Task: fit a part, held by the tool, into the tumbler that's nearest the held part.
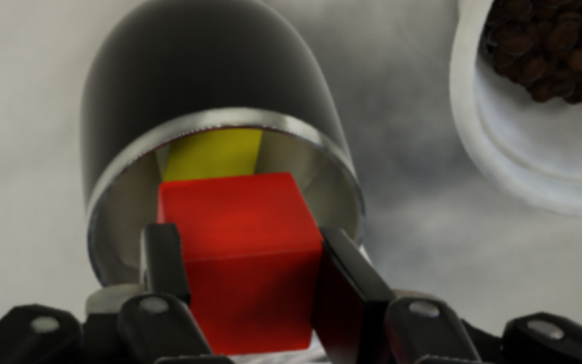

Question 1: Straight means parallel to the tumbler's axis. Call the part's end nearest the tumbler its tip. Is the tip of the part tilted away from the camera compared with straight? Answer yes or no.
yes
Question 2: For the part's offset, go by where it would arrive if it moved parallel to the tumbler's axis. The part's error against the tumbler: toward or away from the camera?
Toward
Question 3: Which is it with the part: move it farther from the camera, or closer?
Move it farther from the camera, 11.6 mm.
